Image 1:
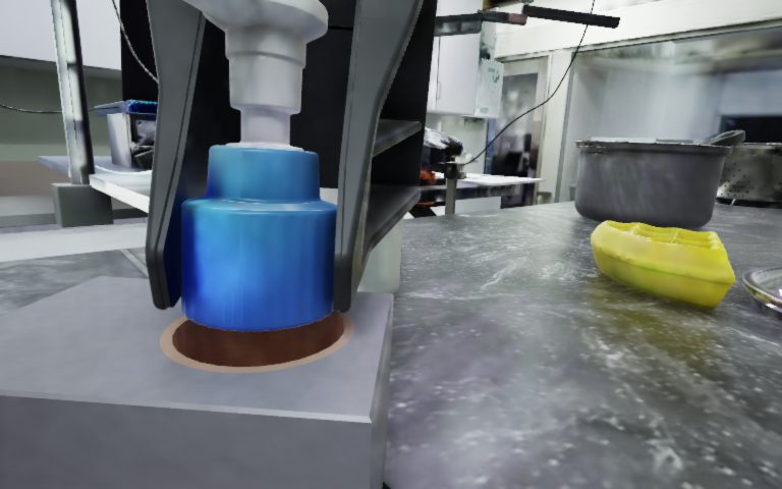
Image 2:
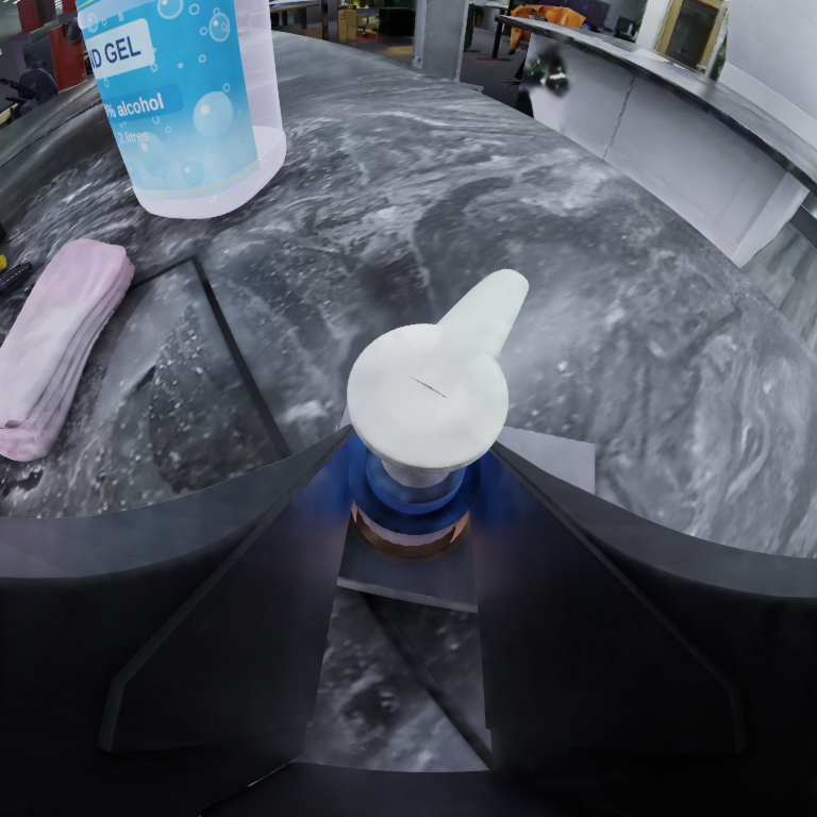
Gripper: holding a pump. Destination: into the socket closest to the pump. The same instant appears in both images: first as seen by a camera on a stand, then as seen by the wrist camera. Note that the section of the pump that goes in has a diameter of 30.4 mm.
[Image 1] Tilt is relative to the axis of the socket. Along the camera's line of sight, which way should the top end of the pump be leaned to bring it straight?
Toward the camera

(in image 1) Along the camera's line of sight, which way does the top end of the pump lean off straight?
Away from the camera

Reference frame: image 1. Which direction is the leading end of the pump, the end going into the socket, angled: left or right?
left

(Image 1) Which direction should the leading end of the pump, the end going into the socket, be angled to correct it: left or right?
right

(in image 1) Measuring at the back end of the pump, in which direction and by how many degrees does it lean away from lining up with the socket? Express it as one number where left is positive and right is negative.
-2°
